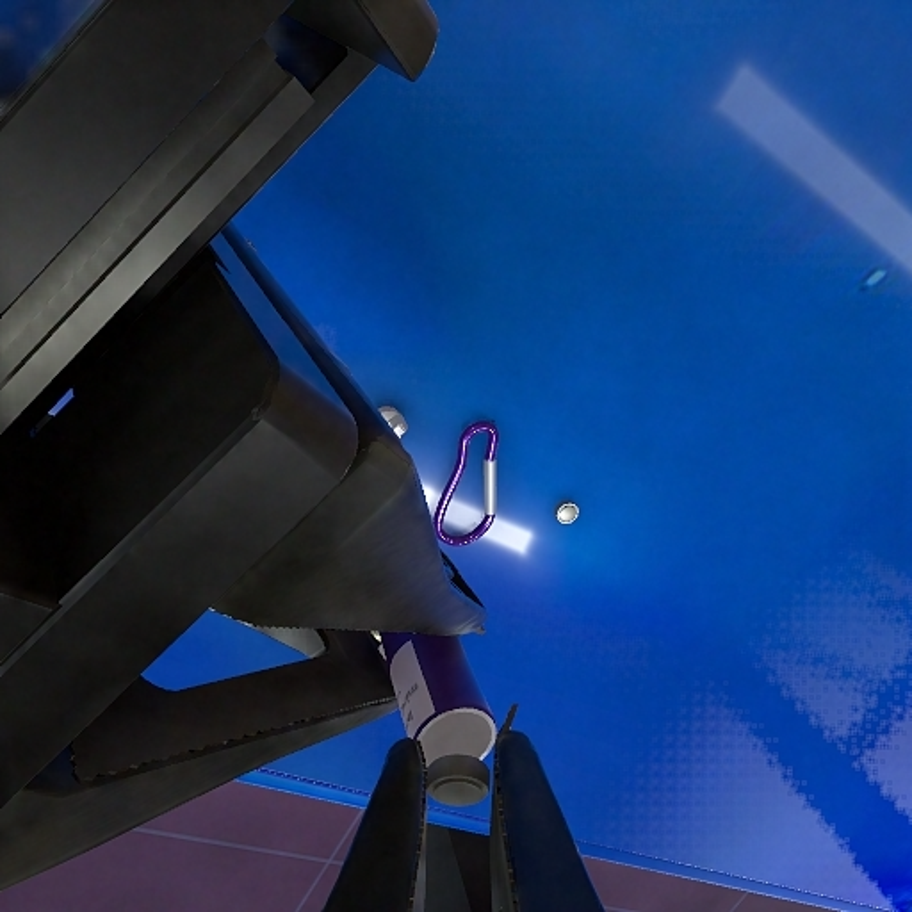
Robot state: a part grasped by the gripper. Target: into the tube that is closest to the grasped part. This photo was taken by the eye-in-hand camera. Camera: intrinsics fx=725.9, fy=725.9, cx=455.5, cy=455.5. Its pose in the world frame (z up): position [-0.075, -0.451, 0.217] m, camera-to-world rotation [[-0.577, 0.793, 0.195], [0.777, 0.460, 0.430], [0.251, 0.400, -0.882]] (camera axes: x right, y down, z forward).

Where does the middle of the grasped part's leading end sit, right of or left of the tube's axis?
left

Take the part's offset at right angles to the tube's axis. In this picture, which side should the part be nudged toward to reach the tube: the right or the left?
It should be nudged toward the right.

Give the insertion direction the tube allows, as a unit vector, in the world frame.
[0.00, 0.00, -1.00]

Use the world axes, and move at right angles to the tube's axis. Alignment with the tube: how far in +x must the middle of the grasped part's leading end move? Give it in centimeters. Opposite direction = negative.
-0.08

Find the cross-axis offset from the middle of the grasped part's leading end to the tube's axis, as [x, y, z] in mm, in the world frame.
[-0.8, 0.6, 0.0]

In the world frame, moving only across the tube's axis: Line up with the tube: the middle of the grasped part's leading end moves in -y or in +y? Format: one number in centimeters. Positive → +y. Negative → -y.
+0.06

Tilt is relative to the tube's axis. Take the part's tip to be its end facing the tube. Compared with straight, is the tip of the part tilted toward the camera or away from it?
The tip is tilted 10° toward the camera.

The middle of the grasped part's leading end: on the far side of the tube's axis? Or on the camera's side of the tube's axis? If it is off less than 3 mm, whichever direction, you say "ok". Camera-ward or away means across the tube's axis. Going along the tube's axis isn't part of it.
ok

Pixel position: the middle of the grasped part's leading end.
(458, 770)

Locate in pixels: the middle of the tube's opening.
(456, 741)

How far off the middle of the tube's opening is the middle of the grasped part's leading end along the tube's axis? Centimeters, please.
0.48 cm

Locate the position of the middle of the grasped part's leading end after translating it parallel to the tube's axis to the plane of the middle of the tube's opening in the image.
(449, 743)

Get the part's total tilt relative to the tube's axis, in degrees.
20°
